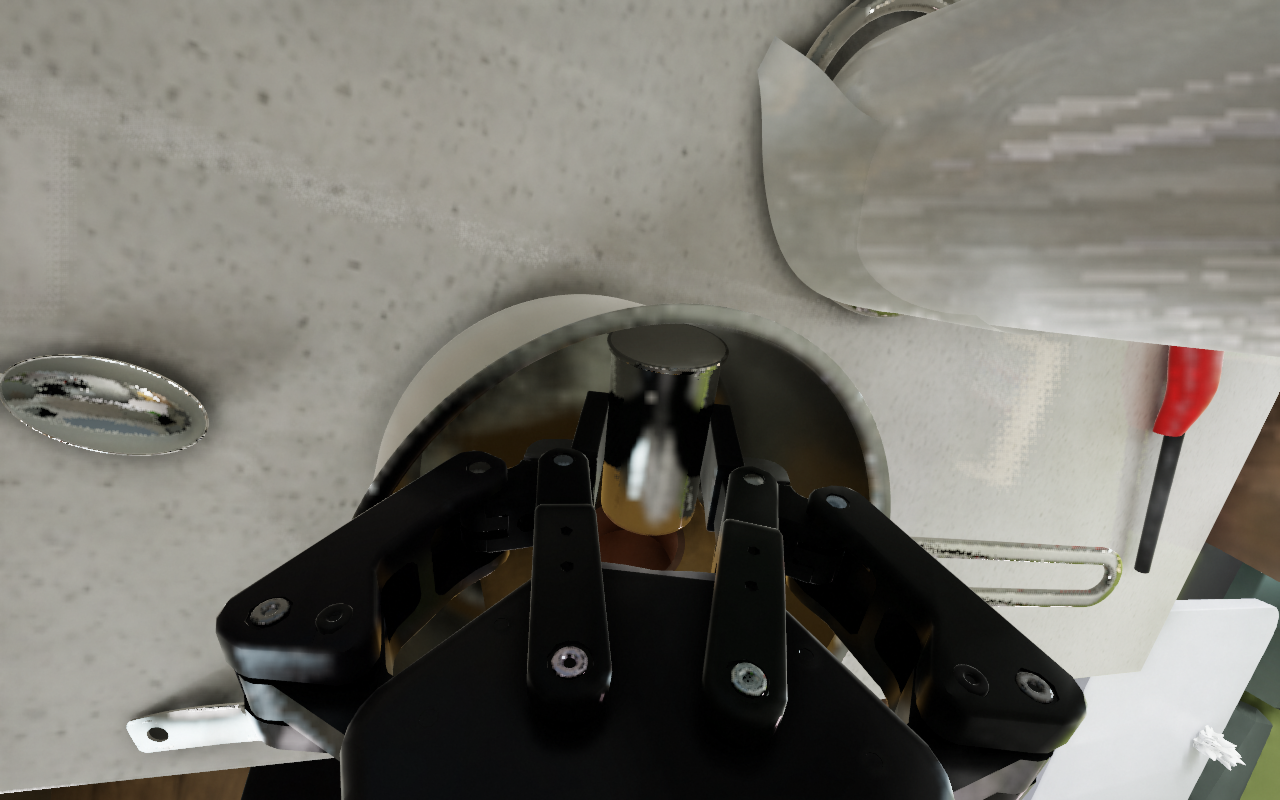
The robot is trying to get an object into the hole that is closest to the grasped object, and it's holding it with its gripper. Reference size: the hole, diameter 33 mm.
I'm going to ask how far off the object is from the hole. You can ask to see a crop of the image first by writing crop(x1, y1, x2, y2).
crop(520, 340, 880, 700)
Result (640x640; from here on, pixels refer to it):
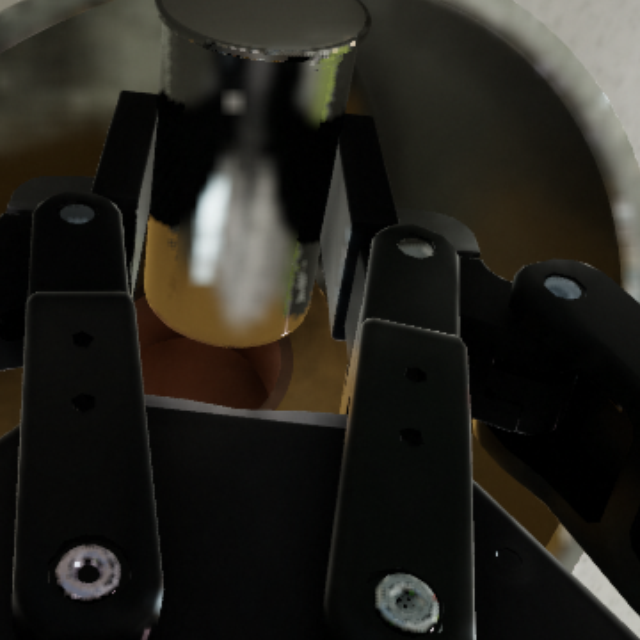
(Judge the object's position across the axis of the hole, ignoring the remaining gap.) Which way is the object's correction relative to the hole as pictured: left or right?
Left
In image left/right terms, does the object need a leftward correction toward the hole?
Yes
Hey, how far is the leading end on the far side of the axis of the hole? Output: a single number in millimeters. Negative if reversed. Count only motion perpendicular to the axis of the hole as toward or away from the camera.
+8.3
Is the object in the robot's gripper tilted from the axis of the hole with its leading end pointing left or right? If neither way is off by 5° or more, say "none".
none
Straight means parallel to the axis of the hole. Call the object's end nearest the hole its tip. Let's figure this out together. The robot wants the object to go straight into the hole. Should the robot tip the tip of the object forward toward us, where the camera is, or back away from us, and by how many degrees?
Back away from us, 12.1 degrees.
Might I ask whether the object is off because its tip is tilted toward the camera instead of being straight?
Yes
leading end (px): (226, 291)
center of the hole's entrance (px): (194, 352)
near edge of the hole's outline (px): (185, 430)
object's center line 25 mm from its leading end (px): (240, 184)
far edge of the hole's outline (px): (203, 283)
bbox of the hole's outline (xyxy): [108, 283, 280, 430]
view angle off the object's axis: 49.9°
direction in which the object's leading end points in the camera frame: [-0.09, 0.87, 0.49]
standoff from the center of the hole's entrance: 8.9 mm
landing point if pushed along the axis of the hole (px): (223, 319)
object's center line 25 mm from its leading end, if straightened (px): (237, 203)
